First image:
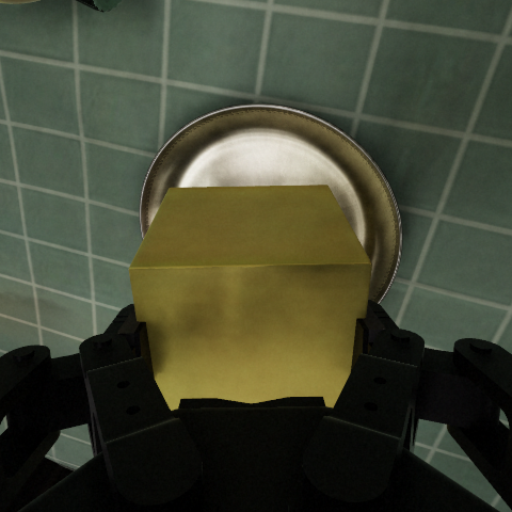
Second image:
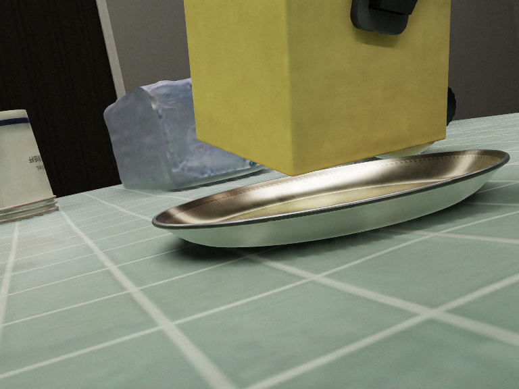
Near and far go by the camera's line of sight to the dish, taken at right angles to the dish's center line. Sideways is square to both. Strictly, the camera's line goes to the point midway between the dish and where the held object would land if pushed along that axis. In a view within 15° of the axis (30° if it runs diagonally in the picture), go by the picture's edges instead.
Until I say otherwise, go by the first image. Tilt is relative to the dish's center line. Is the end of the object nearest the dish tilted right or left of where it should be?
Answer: left
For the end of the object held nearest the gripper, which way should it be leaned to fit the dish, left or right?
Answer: left
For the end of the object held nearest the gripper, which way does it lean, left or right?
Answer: right
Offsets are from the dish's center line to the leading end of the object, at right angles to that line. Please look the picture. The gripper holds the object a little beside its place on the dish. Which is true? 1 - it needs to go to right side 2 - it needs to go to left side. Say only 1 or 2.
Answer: 1
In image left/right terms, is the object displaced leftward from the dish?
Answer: Yes
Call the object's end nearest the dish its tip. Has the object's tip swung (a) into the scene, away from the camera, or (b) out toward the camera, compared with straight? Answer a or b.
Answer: a
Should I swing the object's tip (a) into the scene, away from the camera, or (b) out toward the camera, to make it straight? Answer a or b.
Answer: b
